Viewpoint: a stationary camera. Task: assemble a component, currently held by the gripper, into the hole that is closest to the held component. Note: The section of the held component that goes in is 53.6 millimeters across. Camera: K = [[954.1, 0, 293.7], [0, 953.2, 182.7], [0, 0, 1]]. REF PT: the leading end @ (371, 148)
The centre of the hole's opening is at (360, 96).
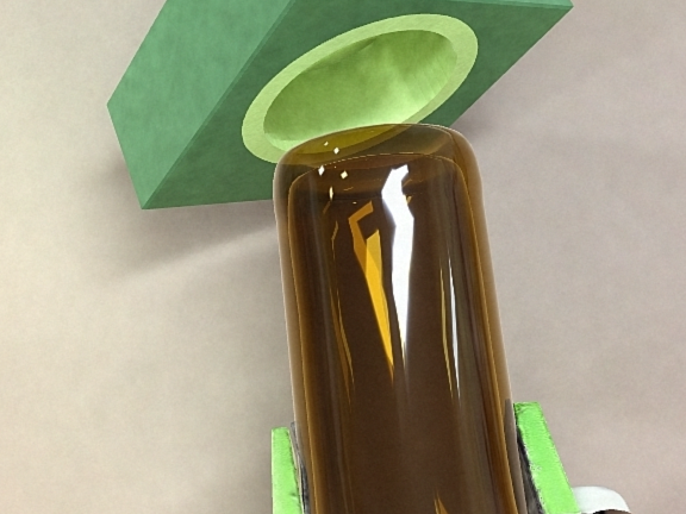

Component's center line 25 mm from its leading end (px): (382, 242)
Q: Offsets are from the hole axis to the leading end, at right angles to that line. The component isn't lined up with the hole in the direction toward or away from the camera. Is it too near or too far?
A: Too far
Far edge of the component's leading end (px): (385, 170)
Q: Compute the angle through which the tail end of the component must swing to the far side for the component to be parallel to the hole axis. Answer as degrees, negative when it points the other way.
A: -7
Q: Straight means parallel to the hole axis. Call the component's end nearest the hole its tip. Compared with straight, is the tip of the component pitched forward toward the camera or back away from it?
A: The tip is pitched forward toward the camera.
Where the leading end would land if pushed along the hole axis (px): (351, 104)
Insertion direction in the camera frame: [-0.35, -0.85, 0.40]
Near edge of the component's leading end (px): (354, 122)
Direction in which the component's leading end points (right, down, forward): [-0.10, -0.96, 0.24]
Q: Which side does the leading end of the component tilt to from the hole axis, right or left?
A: Right
